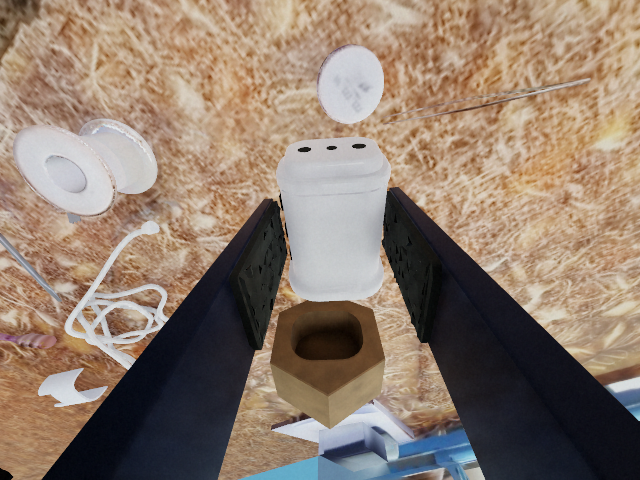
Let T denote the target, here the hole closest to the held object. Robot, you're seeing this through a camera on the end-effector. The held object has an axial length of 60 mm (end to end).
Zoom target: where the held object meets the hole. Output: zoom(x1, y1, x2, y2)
zoom(170, 100, 550, 480)
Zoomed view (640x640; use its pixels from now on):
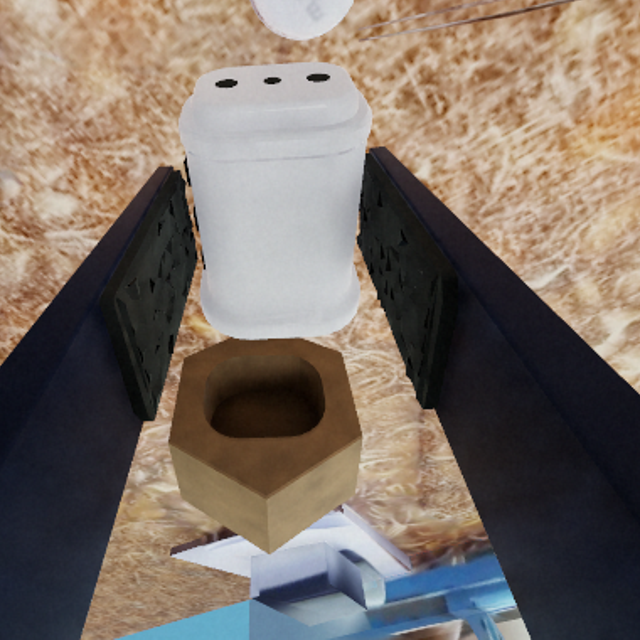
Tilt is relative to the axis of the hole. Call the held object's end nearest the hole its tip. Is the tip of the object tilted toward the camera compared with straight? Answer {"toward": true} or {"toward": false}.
{"toward": false}
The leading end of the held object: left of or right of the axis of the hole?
right
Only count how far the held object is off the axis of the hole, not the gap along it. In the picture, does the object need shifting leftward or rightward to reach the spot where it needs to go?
It needs shifting leftward.
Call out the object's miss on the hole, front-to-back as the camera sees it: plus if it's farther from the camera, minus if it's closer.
-13.9 mm
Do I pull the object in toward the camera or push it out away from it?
Push it out away from the camera, 13.9 mm.
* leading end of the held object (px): (278, 289)
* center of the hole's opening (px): (263, 392)
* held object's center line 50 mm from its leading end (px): (273, 126)
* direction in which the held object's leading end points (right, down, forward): [0.06, 0.77, 0.64]
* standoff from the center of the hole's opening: 6.08 cm
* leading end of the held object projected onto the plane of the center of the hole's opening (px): (281, 423)
